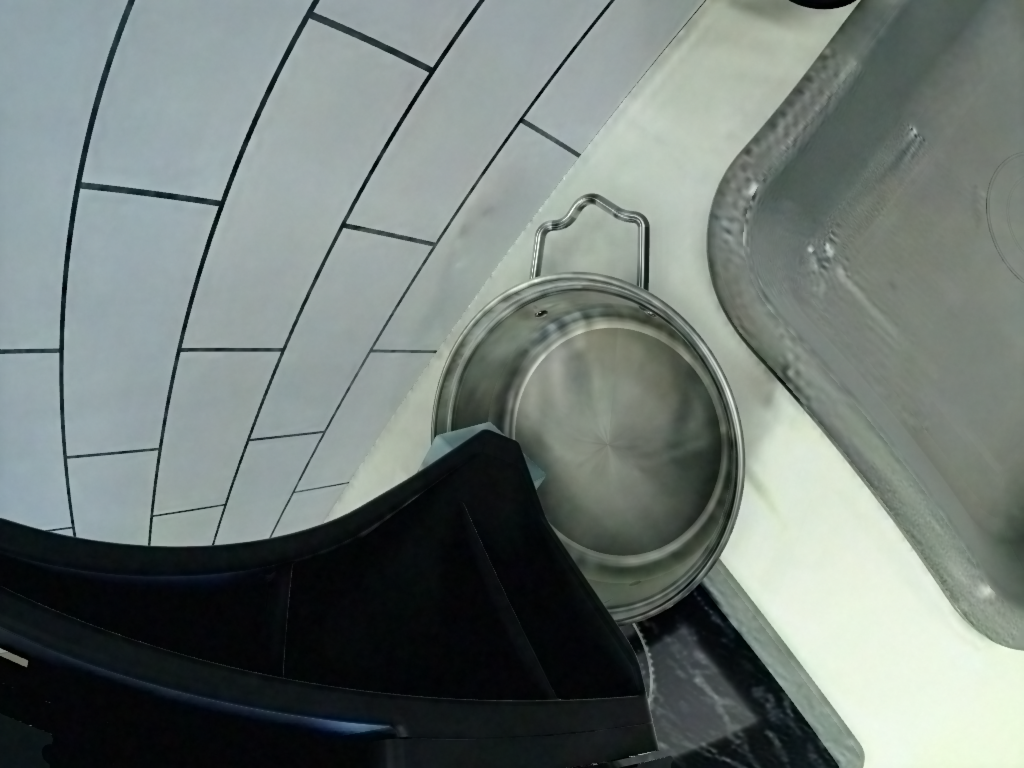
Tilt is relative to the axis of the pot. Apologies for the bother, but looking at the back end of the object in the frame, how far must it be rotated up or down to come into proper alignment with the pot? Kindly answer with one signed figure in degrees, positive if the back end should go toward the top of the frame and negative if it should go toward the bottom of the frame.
+5°
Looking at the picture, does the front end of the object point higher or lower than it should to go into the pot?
higher
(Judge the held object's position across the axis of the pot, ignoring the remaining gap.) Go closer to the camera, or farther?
Closer.
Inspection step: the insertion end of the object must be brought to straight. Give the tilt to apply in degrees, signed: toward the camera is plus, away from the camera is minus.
2°
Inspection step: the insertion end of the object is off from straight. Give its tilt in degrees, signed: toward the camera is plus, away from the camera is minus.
-2°
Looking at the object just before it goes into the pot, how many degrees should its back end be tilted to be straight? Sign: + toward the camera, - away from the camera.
-2°
